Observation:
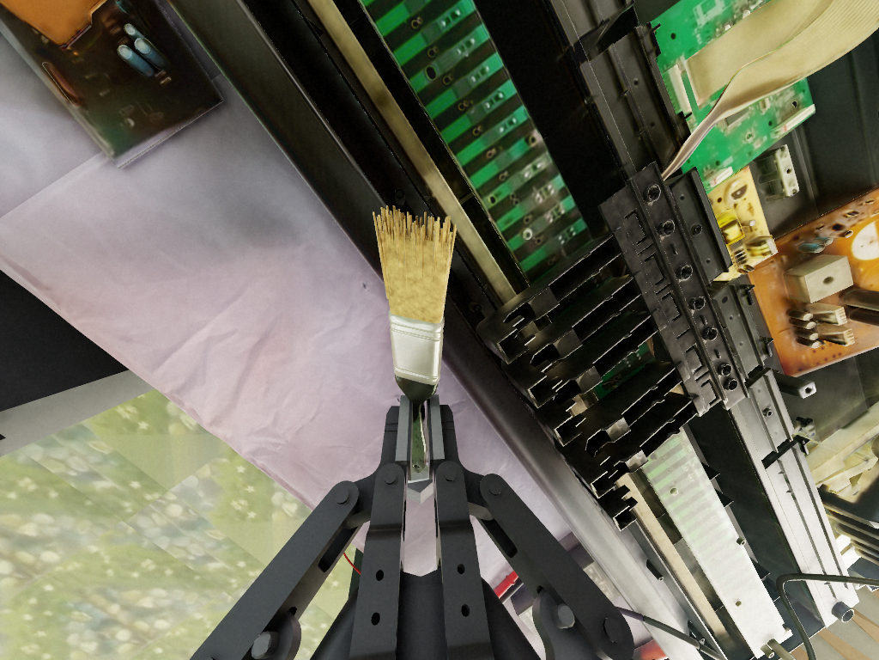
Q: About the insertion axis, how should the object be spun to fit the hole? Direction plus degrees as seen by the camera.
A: CCW 27°

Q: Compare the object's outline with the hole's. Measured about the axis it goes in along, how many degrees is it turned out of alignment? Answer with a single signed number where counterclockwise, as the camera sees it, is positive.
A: -27 degrees

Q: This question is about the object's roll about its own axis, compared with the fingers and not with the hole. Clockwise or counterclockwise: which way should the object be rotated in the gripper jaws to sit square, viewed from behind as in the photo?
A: Counterclockwise

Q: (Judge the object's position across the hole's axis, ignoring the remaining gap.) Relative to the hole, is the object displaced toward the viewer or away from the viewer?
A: Away from the viewer

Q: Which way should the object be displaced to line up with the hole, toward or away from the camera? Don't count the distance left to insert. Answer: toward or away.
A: toward

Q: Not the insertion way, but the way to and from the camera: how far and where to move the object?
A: 2.3 mm closer to the camera
